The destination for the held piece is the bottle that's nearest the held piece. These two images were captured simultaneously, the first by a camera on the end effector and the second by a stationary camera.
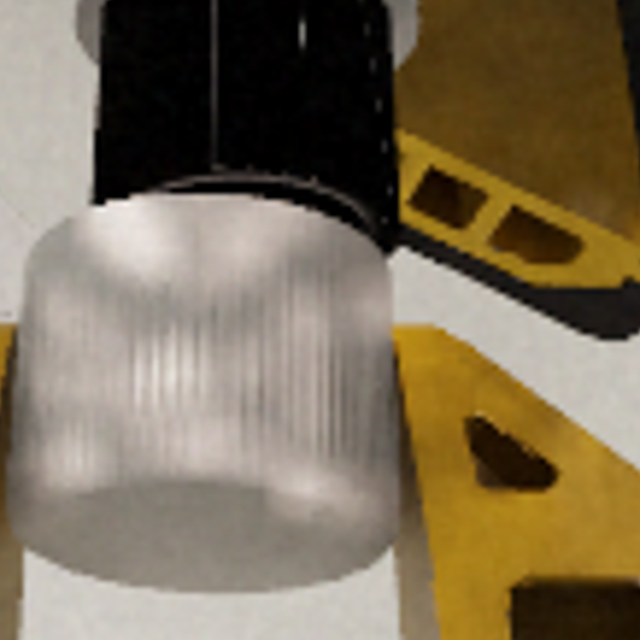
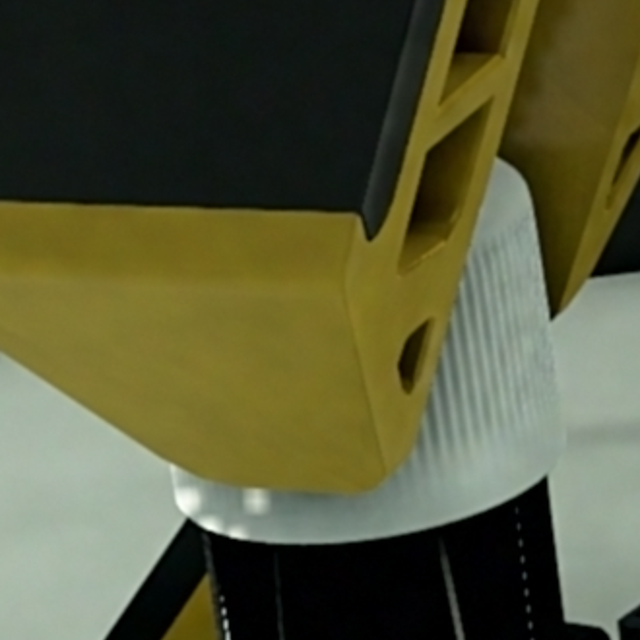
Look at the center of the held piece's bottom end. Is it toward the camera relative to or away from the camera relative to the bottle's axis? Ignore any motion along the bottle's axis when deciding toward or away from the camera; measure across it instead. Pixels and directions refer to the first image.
away
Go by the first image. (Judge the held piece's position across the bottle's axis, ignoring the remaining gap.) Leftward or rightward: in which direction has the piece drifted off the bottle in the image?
Leftward
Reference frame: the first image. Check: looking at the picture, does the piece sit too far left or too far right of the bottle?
Too far left
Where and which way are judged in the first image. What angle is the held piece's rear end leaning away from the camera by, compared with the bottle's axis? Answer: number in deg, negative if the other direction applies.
-1
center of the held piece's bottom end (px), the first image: (207, 276)
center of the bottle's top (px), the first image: (244, 235)
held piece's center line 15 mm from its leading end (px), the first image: (203, 476)
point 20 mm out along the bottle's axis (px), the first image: (242, 507)
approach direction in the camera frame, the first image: [0.04, -0.81, 0.58]
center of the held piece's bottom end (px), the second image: (370, 467)
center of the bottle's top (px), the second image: (360, 482)
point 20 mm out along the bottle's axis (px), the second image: (324, 214)
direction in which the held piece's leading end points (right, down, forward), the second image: [0.17, 0.91, 0.38]
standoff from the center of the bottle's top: 2 mm
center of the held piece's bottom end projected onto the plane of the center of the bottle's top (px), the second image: (374, 498)
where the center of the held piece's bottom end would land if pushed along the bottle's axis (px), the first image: (207, 247)
